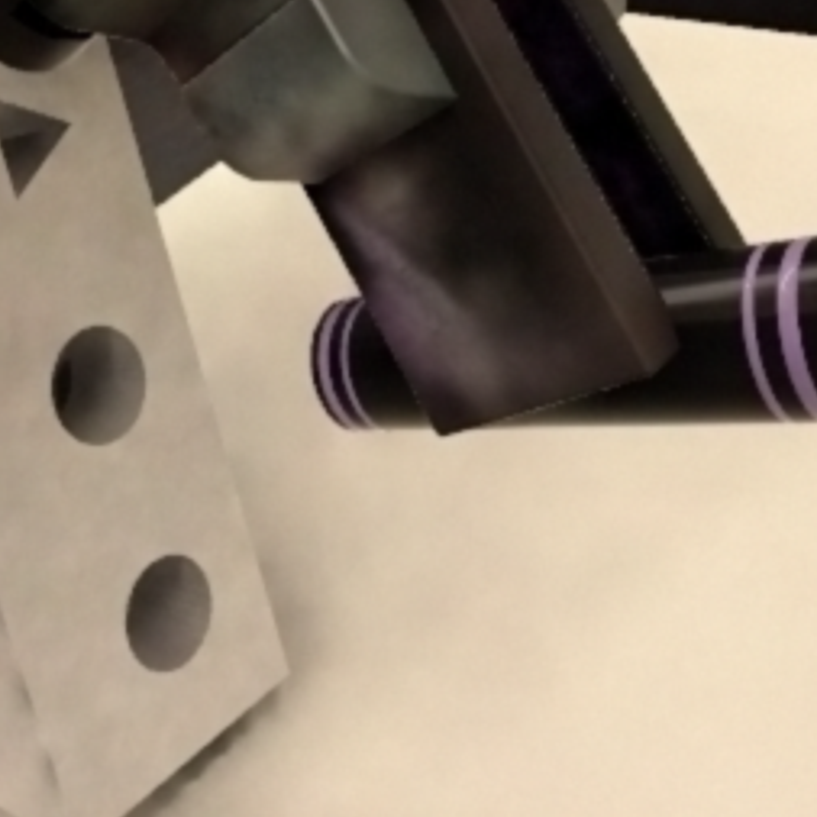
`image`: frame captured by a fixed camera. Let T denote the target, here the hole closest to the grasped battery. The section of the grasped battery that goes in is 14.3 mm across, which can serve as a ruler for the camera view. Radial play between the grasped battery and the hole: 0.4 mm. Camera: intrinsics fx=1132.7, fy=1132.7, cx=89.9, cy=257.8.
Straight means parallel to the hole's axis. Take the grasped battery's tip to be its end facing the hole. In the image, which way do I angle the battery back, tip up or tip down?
Tip up
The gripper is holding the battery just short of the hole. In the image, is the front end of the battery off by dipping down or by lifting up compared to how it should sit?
down
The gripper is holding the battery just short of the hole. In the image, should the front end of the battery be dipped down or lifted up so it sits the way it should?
up
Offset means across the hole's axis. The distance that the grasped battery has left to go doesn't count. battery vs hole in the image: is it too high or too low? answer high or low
high
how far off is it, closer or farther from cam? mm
farther, 8 mm
